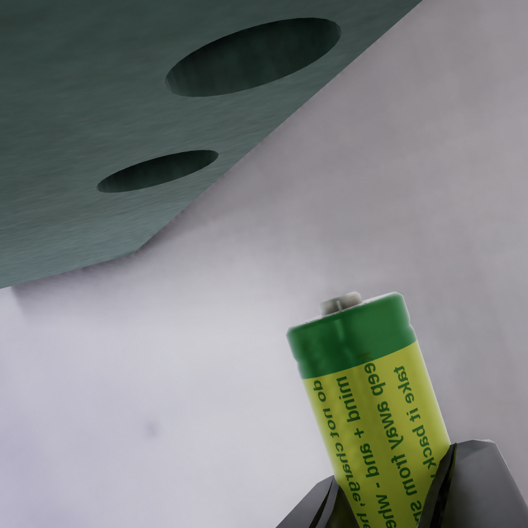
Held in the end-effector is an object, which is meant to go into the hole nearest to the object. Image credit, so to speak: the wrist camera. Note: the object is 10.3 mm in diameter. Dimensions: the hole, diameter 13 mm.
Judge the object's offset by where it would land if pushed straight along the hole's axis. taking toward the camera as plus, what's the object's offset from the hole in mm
-7 mm
